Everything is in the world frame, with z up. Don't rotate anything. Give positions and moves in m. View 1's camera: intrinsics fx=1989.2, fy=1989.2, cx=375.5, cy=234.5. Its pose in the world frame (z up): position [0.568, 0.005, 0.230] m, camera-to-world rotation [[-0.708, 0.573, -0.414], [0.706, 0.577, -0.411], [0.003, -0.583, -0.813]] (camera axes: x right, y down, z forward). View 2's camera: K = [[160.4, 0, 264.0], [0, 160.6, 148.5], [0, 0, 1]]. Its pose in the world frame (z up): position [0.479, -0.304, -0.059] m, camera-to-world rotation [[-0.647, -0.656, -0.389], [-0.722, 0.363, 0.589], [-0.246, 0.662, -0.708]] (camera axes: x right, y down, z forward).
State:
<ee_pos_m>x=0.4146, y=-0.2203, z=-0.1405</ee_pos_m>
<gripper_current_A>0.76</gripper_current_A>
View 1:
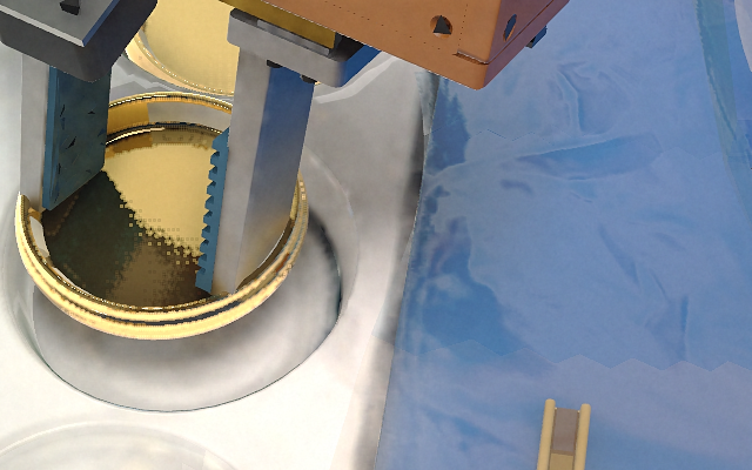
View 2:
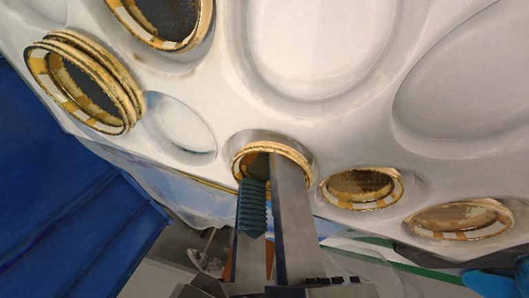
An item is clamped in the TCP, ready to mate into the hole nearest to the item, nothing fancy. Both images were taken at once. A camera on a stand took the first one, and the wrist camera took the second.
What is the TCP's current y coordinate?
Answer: -0.2203 m
